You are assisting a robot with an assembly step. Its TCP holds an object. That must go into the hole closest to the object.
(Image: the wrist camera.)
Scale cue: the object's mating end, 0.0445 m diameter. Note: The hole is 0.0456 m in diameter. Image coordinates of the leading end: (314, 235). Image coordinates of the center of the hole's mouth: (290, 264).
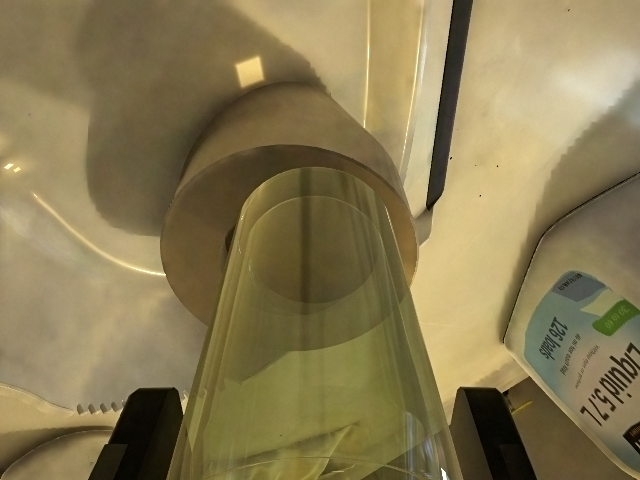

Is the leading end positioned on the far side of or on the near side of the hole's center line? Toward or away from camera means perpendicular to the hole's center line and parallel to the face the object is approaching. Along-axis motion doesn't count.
near side
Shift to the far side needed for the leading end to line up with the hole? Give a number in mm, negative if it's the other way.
18
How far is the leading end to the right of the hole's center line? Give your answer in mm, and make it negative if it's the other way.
7
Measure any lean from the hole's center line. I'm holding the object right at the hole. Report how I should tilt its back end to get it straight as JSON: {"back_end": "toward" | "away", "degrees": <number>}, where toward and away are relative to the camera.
{"back_end": "away", "degrees": 4}
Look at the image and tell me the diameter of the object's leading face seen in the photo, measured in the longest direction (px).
153 px
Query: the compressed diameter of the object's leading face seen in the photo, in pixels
131 px
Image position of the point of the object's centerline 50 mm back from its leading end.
(314, 363)
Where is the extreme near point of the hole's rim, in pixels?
(291, 204)
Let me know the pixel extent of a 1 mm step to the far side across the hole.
2.4
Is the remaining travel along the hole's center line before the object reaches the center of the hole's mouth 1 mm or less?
no
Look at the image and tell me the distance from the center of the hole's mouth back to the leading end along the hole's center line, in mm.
9 mm
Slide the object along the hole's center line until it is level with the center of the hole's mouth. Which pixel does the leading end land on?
(314, 219)
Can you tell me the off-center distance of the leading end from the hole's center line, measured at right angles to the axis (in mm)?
19 mm
